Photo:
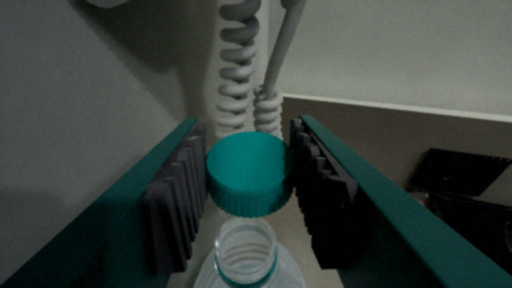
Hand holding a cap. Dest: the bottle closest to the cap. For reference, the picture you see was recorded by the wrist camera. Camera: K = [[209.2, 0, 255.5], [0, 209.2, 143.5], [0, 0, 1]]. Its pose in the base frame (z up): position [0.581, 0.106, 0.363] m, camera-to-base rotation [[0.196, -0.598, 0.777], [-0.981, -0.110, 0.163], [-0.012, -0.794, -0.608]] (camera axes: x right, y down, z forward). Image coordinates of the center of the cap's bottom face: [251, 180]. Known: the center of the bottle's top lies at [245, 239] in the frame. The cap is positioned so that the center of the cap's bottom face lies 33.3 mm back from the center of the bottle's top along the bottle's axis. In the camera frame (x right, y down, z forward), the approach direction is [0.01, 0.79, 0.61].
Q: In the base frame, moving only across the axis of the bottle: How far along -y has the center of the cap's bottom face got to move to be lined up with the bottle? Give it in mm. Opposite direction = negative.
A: -2.3

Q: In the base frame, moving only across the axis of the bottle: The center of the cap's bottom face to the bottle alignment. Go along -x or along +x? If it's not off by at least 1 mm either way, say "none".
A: -x

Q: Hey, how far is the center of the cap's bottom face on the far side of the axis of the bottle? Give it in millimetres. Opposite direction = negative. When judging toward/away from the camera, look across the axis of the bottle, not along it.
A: 5.1

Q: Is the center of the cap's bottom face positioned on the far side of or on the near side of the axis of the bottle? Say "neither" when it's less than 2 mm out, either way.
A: far side

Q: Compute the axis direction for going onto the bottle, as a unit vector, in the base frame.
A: [0.00, 0.00, -1.00]

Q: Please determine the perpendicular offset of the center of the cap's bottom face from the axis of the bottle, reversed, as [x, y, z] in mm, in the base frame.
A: [-6.0, 2.3, 0.0]

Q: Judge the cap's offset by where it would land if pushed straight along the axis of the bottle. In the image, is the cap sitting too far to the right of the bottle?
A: Yes

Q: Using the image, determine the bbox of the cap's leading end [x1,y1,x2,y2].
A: [207, 152, 294, 218]

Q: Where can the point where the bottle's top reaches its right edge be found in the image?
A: [276, 237]

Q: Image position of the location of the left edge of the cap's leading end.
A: [207, 182]

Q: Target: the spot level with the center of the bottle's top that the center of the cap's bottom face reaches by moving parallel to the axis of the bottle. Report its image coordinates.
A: [252, 228]
